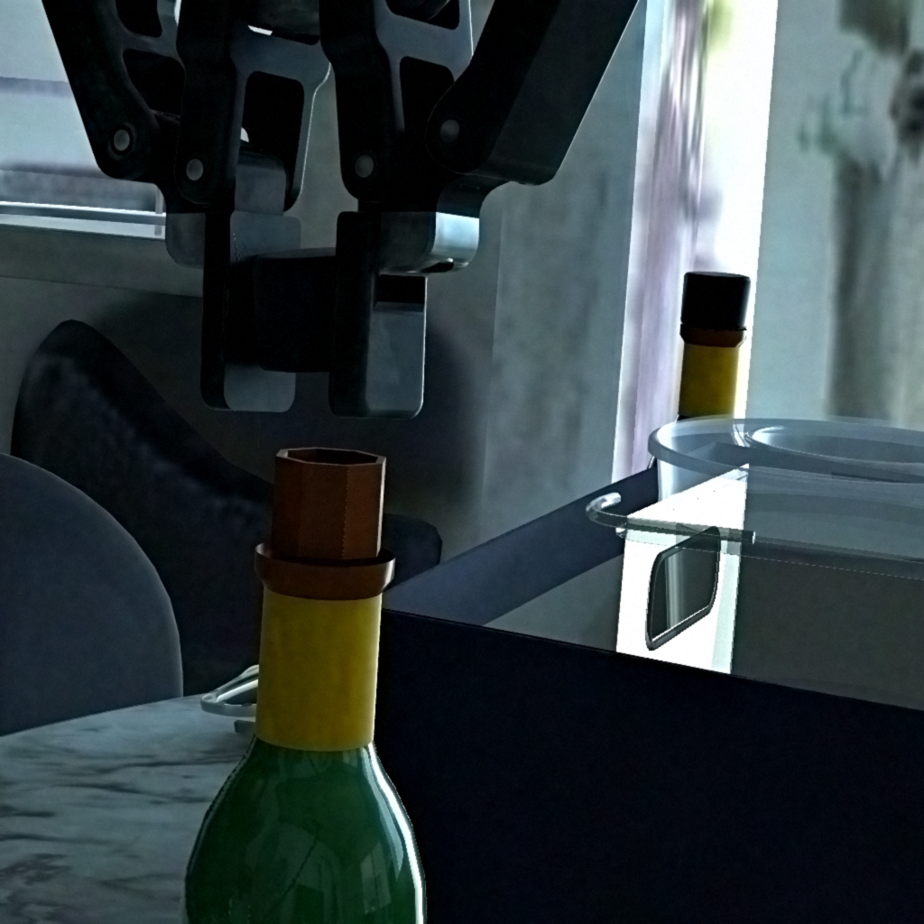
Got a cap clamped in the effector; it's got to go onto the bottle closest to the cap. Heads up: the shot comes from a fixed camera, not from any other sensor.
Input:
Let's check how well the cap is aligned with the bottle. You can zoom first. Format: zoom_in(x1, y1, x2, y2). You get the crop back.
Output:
zoom_in(160, 180, 520, 540)
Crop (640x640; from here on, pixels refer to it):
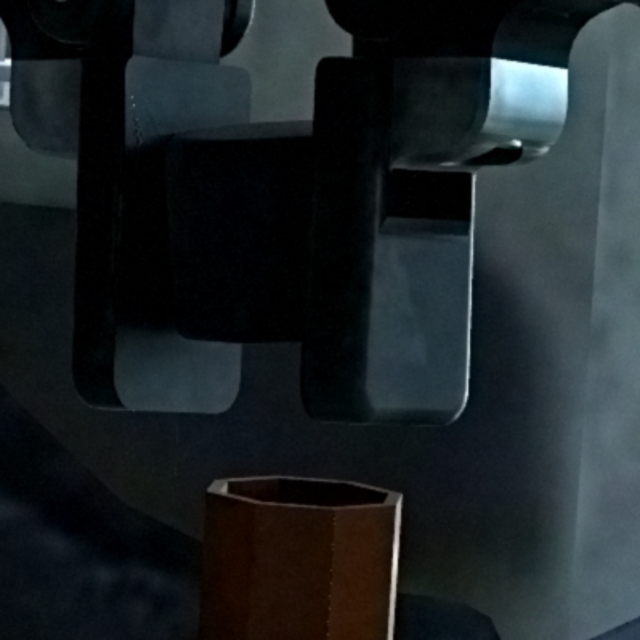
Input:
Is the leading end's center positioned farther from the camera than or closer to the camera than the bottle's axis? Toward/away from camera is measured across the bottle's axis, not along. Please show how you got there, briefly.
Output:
Leading end at (296,330), bottle at (304,492)
Gap along the axis ≈ 17.8 mm
Pushed straight on, it lands at (286,494)
Its miss has a component of 3.8 px closer to the camera
Scale that way ≈ 1.42 px/mm
Offset = 3.8 / 1.42 = 2.7 mm
So: Closer
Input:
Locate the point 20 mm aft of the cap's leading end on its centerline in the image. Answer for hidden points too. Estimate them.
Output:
(285,143)
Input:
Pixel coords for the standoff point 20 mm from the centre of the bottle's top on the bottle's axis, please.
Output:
(315,308)
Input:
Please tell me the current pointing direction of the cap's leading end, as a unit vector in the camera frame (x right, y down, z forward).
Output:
[0.05, 0.99, 0.16]
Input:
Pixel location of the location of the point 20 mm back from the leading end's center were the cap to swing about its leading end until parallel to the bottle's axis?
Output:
(307,143)
